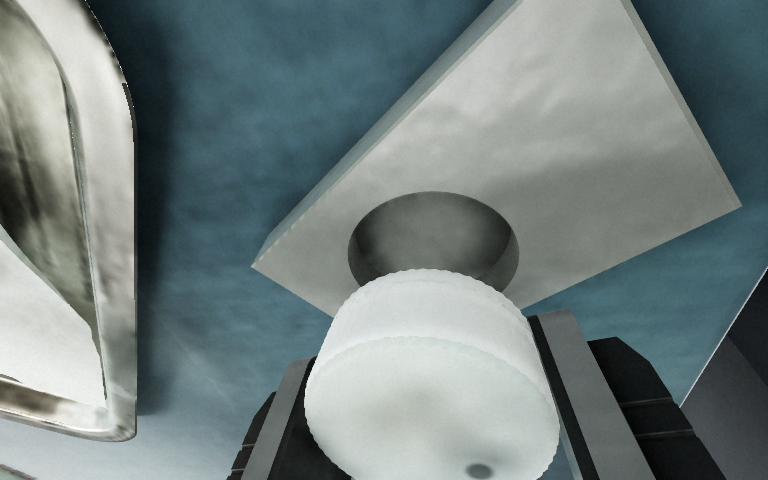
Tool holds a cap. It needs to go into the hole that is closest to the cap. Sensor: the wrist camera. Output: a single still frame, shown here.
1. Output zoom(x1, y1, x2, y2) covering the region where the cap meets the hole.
zoom(220, 20, 680, 480)
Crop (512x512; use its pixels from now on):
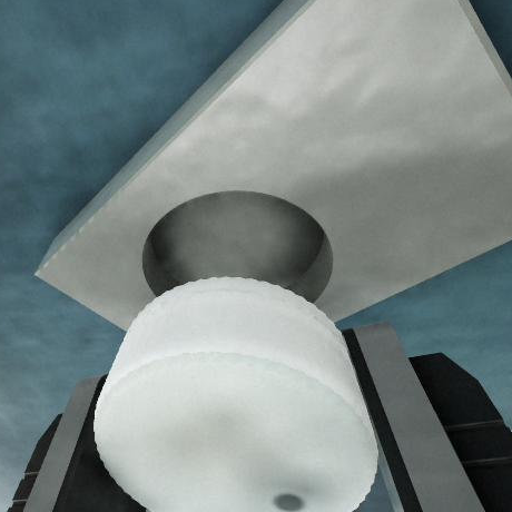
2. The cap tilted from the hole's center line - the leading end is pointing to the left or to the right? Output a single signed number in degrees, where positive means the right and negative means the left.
3
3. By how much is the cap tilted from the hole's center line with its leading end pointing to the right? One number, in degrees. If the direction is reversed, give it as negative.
3
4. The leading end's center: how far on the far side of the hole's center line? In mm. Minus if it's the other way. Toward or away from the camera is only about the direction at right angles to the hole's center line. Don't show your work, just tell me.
3.3
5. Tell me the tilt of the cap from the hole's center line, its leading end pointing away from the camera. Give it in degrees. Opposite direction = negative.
14
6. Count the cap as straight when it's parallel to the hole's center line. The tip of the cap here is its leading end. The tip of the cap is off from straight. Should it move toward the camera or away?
toward
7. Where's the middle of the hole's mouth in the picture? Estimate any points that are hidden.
(234, 271)
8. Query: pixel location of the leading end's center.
(232, 371)
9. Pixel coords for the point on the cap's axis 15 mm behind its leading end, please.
(227, 445)
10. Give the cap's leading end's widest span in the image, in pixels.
230 px
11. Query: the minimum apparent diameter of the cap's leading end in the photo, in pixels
171 px
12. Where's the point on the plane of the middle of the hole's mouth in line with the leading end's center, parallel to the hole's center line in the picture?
(232, 281)
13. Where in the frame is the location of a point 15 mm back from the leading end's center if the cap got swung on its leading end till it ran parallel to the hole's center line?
(232, 459)
